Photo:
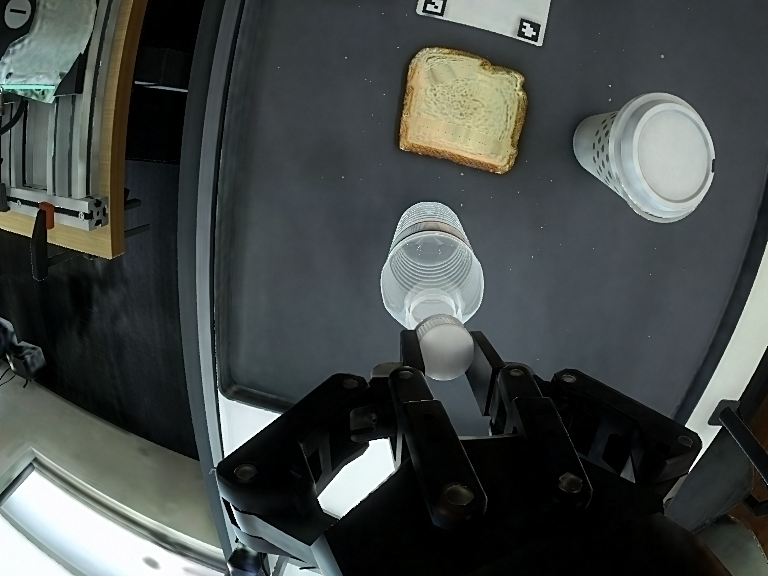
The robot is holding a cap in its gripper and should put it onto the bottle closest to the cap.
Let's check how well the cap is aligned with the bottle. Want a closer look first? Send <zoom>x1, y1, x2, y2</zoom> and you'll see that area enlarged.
<zoom>400, 270, 510, 380</zoom>
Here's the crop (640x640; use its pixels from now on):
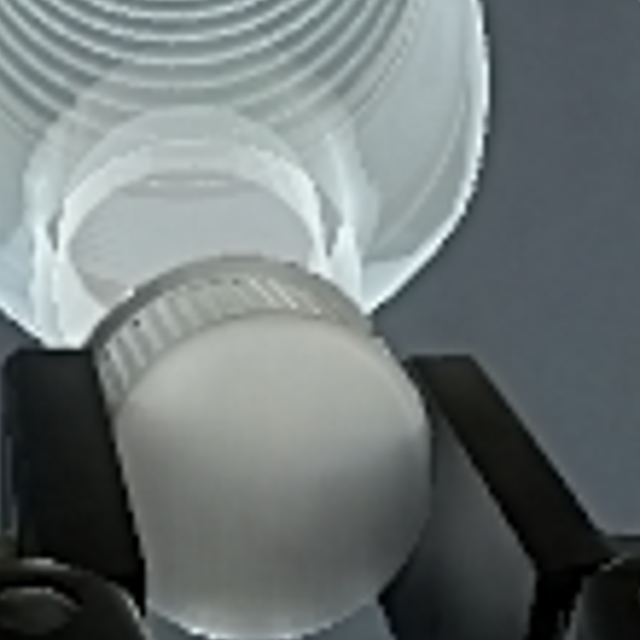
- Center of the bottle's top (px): [191, 294]

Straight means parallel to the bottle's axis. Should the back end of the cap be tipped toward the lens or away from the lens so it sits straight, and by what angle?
Away from the lens, 13°

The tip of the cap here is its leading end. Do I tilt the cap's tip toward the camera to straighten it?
Yes.
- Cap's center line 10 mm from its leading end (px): [253, 459]
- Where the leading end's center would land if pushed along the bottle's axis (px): [228, 384]
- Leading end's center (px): [229, 422]

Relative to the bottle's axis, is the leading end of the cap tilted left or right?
Left

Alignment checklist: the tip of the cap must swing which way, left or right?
right

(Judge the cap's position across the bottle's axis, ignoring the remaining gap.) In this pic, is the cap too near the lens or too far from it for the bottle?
Too far

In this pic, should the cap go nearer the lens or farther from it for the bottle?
Nearer
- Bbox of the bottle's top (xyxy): [52, 166, 329, 416]
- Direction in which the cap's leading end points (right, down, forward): [-0.04, -0.14, 0.99]
